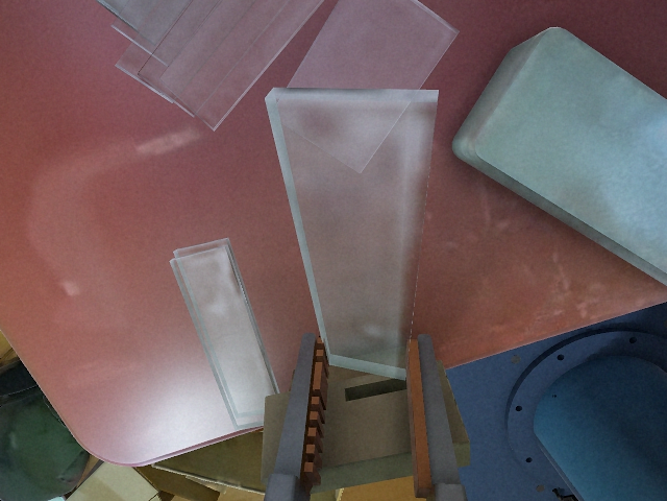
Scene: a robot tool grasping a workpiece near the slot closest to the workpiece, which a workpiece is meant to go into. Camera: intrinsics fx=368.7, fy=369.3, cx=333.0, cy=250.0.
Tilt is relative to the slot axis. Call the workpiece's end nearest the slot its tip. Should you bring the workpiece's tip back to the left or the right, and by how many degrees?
The right, 6.7°
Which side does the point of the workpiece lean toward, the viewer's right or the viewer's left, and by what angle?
The viewer's left, 6.7°
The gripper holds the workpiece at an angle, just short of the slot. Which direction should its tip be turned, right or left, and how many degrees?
Right, 6.7 degrees
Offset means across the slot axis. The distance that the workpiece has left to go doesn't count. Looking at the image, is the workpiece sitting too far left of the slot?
Yes
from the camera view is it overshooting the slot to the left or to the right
to the left
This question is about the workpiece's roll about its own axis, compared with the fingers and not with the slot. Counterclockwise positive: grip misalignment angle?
-11.1°
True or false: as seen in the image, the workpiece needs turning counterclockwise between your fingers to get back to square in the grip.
True
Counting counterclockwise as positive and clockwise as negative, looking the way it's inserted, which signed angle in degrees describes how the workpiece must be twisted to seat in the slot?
20.8°
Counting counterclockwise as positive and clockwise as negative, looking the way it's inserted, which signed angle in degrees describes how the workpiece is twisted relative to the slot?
-20.8°
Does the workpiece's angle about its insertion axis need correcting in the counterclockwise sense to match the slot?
Yes.
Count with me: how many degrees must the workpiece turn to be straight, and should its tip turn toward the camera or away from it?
6.7 degrees, toward the camera.
